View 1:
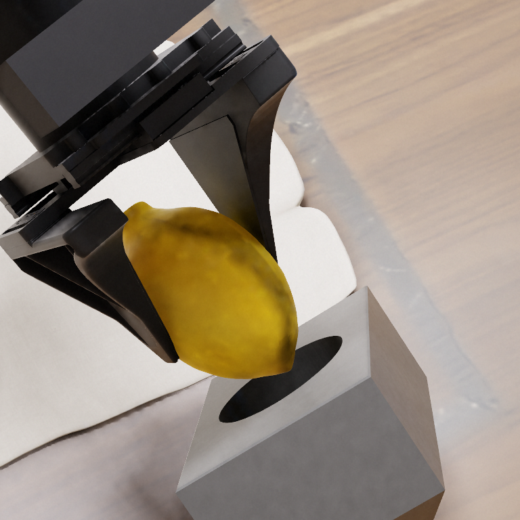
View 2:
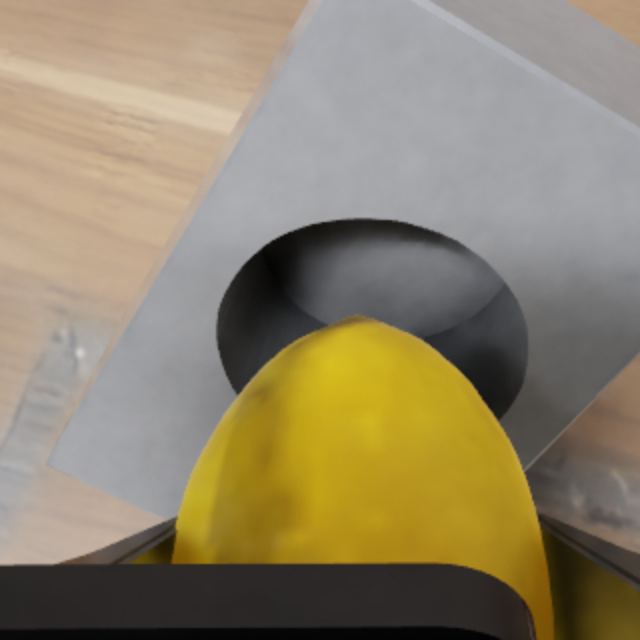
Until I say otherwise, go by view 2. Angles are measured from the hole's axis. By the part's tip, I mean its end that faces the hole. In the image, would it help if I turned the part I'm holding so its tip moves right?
Yes
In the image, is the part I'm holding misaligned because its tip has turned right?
No
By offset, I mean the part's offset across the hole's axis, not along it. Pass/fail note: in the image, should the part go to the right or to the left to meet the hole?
To the right
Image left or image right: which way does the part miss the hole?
Image left
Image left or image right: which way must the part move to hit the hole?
Image right
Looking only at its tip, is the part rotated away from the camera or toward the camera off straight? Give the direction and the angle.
Toward the camera, 23°
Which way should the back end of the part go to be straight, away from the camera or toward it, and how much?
Toward the camera, 23 degrees.
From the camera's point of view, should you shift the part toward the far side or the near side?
The far side
